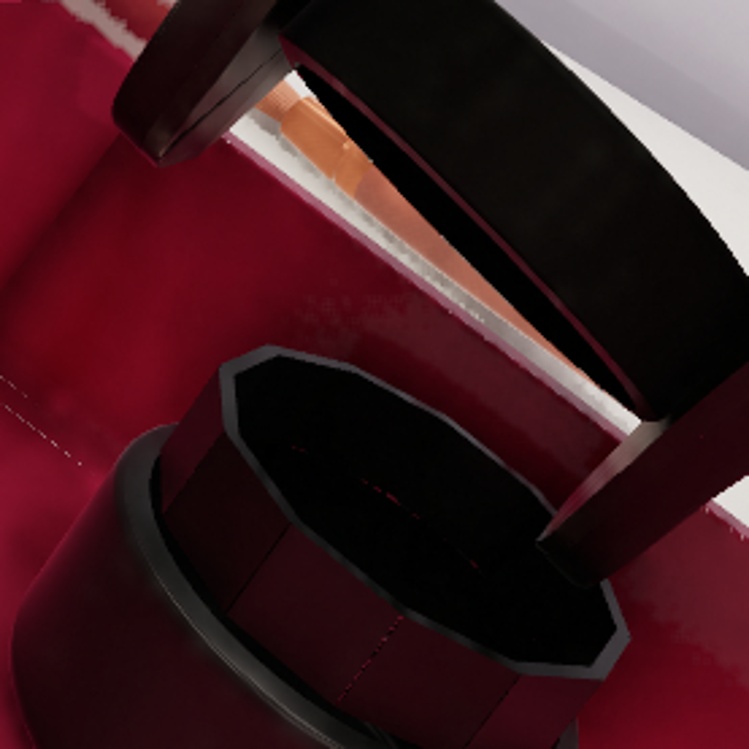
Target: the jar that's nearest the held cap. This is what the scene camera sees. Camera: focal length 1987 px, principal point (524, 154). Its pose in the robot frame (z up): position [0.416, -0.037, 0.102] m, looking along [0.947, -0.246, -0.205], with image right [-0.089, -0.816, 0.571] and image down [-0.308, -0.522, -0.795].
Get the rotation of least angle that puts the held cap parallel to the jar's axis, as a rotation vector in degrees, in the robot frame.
[-14, -16, 0]

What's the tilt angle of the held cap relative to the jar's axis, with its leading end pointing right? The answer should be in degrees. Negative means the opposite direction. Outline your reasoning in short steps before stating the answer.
Leading end at (463, 237)
10 mm back along its center line: (545, 156)
If it were straight, that would be at (529, 144)
The difference has a component of 18.7 px right
At about 11.66 px/mm, that's 18.7 / 11.66 = 1.6 mm
Its back end leans asin(1.6 / 10) = 9° that way, so its leading end points left
=> -9

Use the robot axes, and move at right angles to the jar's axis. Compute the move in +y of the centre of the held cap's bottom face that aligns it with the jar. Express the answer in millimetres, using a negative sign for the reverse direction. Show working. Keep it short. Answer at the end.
Move right ≈ 10.8 mm, along [-0.28, -0.96, 0.00]
Move away from the camera ≈ -8.2 mm, along [0.96, -0.28, 0.00]
y: 10.8 × -0.96 + -8.2 × -0.28 = -8.1 mm
=> -8.1

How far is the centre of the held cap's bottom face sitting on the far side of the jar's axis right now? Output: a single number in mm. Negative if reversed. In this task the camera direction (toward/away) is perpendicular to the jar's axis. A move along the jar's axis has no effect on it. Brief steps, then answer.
Leading end at (463, 237), jar at (427, 503)
Gap along the axis ≈ 18.2 mm
Pushed straight on, it lands at (346, 400)
Its miss has a component of 34.6 px away from the camera
Scale that way ≈ 4.24 px/mm
Offset = 34.6 / 4.24 = 8.2 mm
=> 8.2

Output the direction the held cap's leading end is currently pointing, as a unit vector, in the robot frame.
[-0.27, 0.25, -0.93]

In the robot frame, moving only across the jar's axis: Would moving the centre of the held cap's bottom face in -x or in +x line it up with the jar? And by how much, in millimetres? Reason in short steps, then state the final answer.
Move right ≈ 10.8 mm, along [-0.28, -0.96, 0.00]
Move away from the camera ≈ -8.2 mm, along [0.96, -0.28, 0.00]
x: 10.8 × -0.28 + -8.2 × 0.96 = -10.9 mm
=> -x, 10.9 mm

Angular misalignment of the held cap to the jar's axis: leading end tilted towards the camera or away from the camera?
towards

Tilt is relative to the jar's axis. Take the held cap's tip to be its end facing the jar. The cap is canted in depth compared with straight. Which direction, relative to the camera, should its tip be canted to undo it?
Away from the camera

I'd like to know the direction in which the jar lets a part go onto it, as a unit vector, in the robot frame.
[0.00, 0.00, -1.00]

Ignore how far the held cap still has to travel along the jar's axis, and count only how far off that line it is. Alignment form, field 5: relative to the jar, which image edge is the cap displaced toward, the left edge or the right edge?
Left edge

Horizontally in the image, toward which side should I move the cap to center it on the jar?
The right.
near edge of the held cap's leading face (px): (482, 224)
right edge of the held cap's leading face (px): (658, 435)
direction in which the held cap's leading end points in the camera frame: [-0.71, 0.69, -0.12]
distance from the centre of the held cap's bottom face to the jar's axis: 13.5 mm
